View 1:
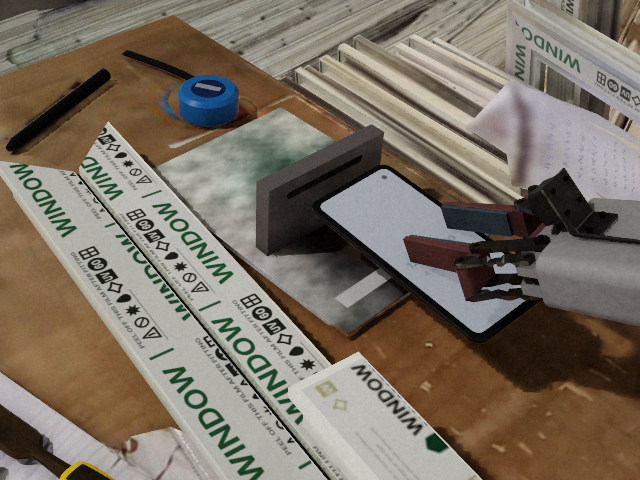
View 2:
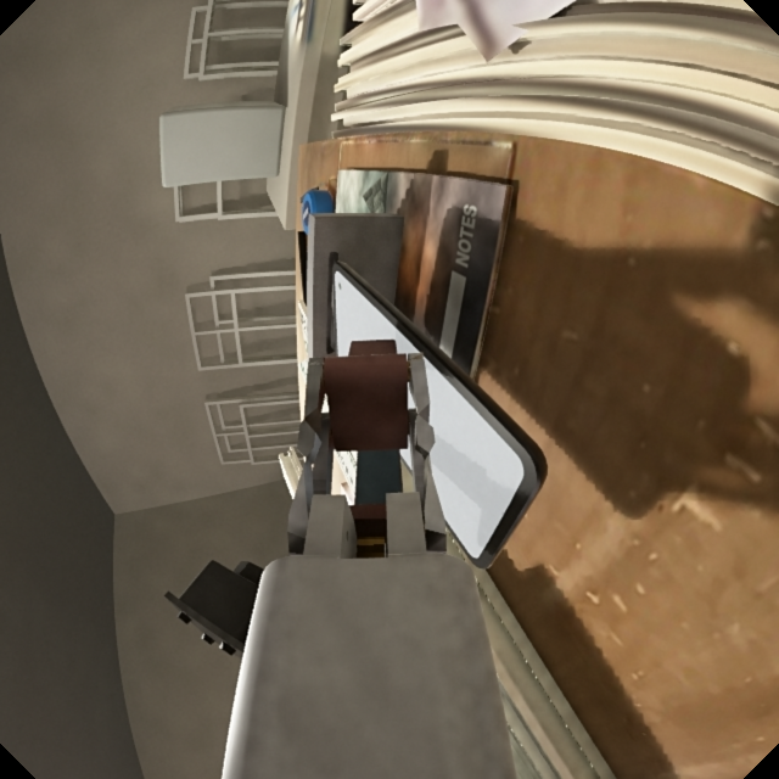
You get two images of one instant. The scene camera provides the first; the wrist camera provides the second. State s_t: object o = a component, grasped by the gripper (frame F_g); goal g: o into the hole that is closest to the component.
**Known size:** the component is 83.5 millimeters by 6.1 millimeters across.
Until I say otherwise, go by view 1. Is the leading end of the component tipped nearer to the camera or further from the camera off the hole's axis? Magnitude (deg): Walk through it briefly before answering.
If it were straight, the component would be seen about 57° from end-on
It's seen about 57° from end-on
Its tail end leans 57 - 57 = 0°
Answer: 0 deg
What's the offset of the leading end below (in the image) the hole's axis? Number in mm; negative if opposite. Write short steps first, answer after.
Leading end at [346, 184], hole at [325, 176]
Gap along the axis ≈ 20.7 mm
Pushed straight in, it lands at [328, 172]
Its miss has a component of 4.7 px toward the top of the picture
Scale that way ≈ 1.22 px/mm
Offset = 4.7 / 1.22 = 3.9 mm
Answer: -3.9
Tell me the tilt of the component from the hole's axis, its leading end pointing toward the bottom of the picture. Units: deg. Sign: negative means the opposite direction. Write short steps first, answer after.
Leading end at [346, 184]
50 mm back along its center line: [388, 217]
If it were straight, that would be at [390, 215]
The difference has a component of 3.0 px toward the bottom of the picture
At about 1.28 px/mm, that's 3.0 / 1.28 = 2.3 mm
Its tail end leans asin(2.3 / 50) = 3° that way, so its leading end points toward the top of the picture
Answer: -3
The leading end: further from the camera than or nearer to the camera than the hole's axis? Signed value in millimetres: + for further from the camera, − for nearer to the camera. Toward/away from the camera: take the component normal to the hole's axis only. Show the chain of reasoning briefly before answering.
View 1: leading end at [346, 184], hole at [325, 176]
View 2: leading end at [337, 313], hole at [331, 305]
Let g be the gap along the axis, d the offset away from view 1's camera, and s the offset downward in view 1
s ≈ -3.9 mm
In view 1 it looks 17.3 mm out along the axis: 0.83 g + 0.56 d = 17.3
In view 2 it looks -0.2 mm across the axis (right is positive): 0.99 d + 0.12 s = -0.2
Solving: g = 20.7 mm, d = 0.3 mm
Answer: +0.3
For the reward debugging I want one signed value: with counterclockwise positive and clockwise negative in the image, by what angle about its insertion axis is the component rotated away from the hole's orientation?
5°
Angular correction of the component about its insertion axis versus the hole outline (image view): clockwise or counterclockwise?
clockwise
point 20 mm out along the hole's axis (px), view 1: [342, 188]
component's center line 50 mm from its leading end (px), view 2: [366, 349]
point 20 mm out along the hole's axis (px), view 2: [340, 316]
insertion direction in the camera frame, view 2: [-0.44, -0.56, 0.71]
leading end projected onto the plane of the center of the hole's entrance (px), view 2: [328, 302]
